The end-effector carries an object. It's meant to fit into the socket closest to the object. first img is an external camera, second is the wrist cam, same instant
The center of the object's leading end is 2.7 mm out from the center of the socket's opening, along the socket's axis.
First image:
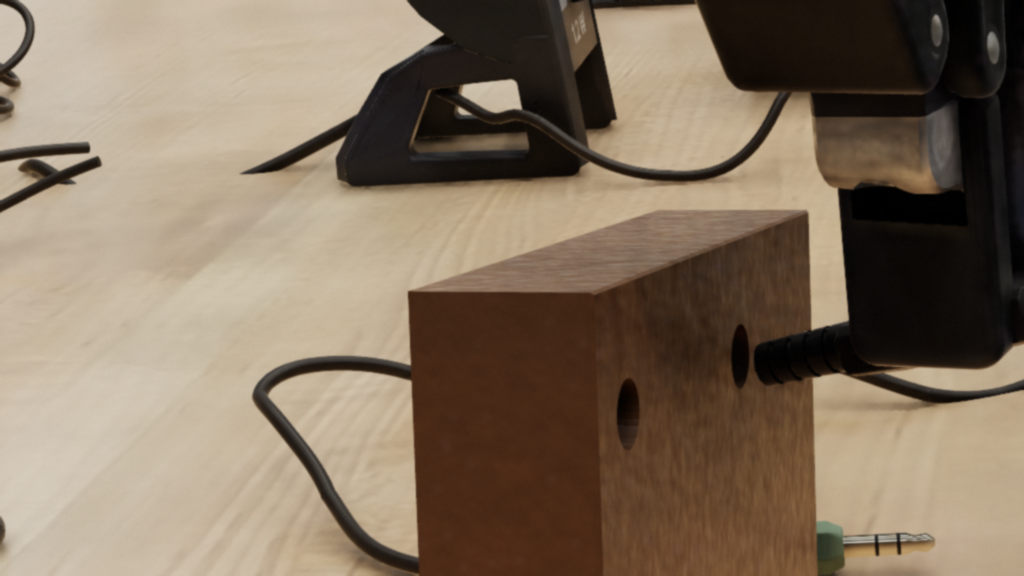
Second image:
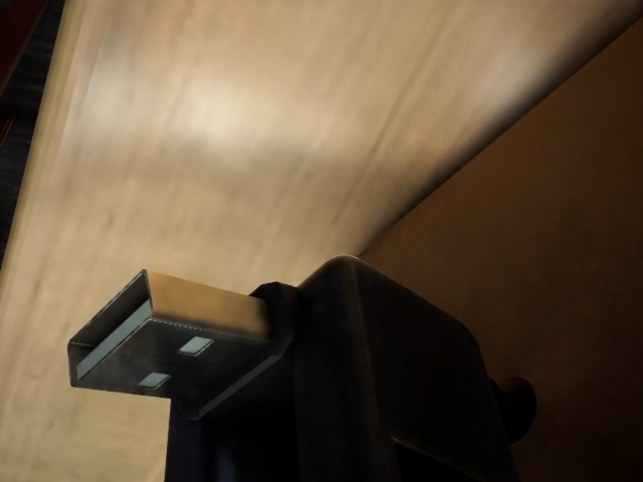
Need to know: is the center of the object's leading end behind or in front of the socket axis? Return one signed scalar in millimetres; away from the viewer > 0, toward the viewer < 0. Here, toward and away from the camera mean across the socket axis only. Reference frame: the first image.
2.3
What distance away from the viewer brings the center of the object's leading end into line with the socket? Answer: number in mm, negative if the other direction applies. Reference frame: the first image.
-2.3
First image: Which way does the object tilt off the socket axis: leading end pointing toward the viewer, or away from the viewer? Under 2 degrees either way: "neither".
Away
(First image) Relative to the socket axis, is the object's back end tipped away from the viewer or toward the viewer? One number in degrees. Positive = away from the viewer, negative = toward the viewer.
-14
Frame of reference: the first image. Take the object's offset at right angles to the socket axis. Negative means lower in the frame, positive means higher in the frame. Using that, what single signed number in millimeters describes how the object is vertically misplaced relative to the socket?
-1.2 mm
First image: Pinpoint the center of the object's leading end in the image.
[763, 365]
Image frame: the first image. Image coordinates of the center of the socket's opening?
[740, 356]
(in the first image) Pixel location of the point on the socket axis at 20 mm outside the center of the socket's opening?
[878, 358]
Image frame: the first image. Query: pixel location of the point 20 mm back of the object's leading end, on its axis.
[886, 337]
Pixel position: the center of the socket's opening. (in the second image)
[509, 409]
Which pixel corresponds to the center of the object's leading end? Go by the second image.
[482, 399]
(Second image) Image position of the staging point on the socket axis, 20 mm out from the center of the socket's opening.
[391, 368]
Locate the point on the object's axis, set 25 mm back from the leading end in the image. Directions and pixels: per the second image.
[364, 377]
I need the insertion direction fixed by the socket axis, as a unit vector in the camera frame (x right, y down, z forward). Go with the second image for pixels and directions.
[0.83, 0.35, 0.42]
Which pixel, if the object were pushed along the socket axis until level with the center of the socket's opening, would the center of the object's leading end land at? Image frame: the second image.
[497, 404]
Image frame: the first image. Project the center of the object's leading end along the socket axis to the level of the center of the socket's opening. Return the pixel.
[744, 365]
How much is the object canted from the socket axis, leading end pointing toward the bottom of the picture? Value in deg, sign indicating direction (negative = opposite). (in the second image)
-5
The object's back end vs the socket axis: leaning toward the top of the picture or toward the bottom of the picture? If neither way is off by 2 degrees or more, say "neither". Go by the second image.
Down
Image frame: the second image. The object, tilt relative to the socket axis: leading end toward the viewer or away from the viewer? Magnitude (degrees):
18 degrees away
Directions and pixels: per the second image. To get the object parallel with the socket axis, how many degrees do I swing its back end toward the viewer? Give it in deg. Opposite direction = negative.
-18
